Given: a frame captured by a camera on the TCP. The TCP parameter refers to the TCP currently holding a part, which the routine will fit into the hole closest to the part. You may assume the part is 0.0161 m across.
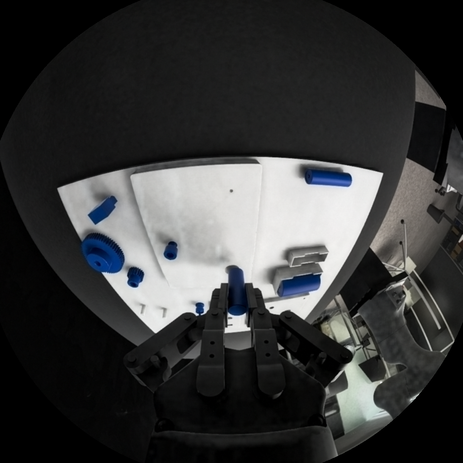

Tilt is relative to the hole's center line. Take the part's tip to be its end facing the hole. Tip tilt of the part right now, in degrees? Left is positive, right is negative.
-4°

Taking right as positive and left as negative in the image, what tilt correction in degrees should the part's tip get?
-4°

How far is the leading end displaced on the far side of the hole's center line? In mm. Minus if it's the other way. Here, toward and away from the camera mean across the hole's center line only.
-10.3

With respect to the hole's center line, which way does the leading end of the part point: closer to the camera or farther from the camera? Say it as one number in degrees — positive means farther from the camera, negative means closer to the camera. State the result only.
12

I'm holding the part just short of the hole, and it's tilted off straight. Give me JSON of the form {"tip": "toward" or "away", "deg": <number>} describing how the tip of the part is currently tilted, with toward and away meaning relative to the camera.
{"tip": "away", "deg": 12}
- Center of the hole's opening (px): [231, 269]
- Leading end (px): [235, 273]
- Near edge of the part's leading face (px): [235, 267]
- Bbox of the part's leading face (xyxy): [228, 267, 243, 278]
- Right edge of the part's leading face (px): [243, 272]
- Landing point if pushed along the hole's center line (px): [234, 263]
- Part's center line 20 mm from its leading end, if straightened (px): [238, 289]
